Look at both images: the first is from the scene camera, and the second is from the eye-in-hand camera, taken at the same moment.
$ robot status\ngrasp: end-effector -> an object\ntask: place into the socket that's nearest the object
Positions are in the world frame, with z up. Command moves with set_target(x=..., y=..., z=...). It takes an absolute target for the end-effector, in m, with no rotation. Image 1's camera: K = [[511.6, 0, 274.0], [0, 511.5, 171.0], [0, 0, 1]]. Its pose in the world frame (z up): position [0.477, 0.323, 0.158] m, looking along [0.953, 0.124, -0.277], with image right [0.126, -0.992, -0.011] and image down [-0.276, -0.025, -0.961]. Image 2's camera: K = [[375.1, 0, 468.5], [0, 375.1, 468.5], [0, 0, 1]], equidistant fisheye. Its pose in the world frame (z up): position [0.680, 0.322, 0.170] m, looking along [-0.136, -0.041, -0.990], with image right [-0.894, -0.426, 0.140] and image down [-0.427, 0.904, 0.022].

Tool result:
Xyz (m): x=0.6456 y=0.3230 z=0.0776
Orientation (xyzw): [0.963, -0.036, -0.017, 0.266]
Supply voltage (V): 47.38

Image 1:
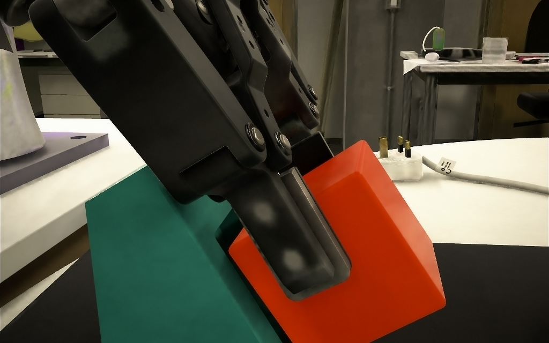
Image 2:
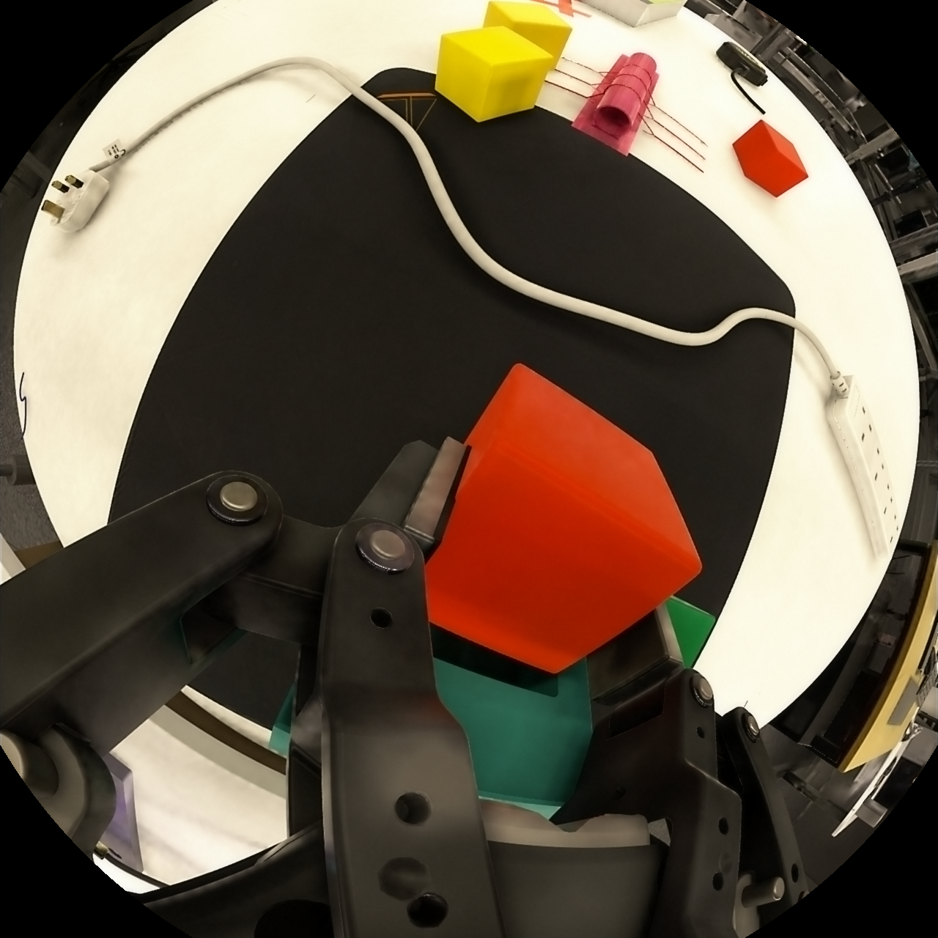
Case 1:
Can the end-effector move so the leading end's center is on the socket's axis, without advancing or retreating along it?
set_target(x=0.6462, y=0.3264, z=0.0834)
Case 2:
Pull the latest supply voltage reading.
47.38 V
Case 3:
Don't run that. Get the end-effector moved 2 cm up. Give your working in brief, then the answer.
Now at x=0.6456 y=0.3230 z=0.0776
Move by x=0.0000 y=0.0000 z=0.0200
x: 0.6456 + 0.0000 = 0.6456
y: 0.3230 + 0.0000 = 0.3230
z: 0.0776 + 0.0200 = 0.0976
Final answer: set_target(x=0.6456, y=0.3230, z=0.0976)
